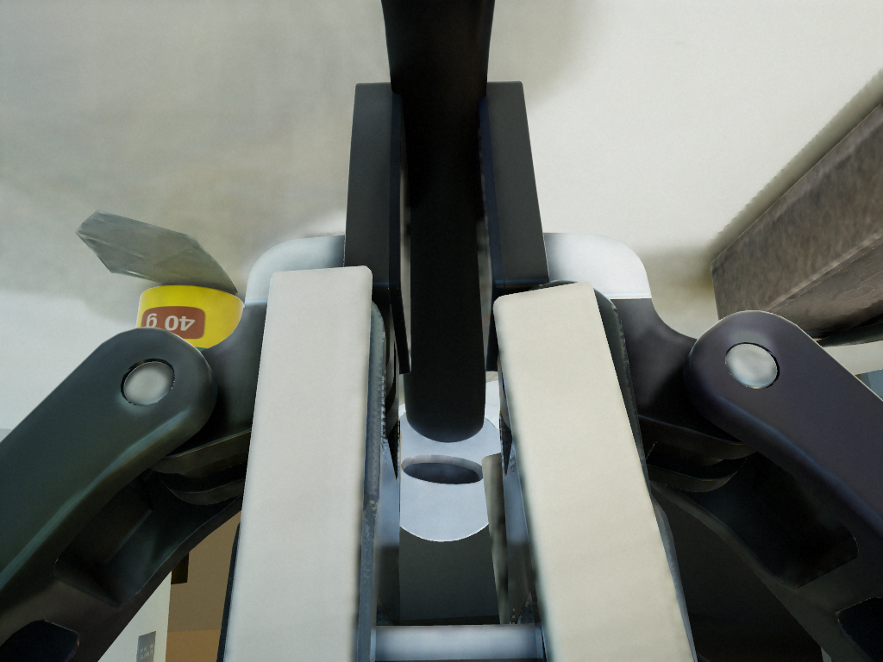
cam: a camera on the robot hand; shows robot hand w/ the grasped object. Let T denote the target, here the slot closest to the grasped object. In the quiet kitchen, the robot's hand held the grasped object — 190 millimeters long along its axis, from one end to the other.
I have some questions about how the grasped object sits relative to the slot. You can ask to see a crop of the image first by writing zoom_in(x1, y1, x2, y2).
zoom_in(320, 270, 610, 560)
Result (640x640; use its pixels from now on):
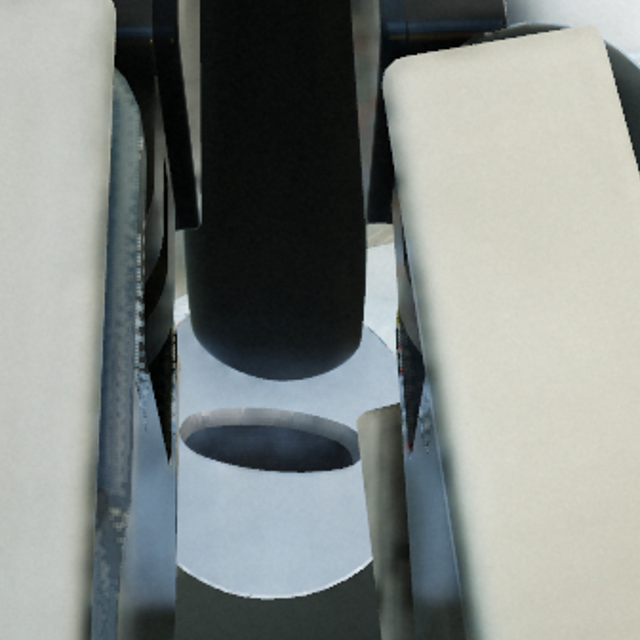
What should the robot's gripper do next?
Tilt the grasped object's back end 20.0 degrees down in the image, pivoting on its leading end. Shift the grasped object 6.5 mm down in the image. Then slide it straight in.
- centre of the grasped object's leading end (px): (275, 372)
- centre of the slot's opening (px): (272, 439)
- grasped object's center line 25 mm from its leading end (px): (276, 258)
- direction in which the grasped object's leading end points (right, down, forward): [0.00, 0.60, 0.80]
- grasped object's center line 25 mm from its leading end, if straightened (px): (281, 338)
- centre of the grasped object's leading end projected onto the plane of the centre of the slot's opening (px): (272, 387)
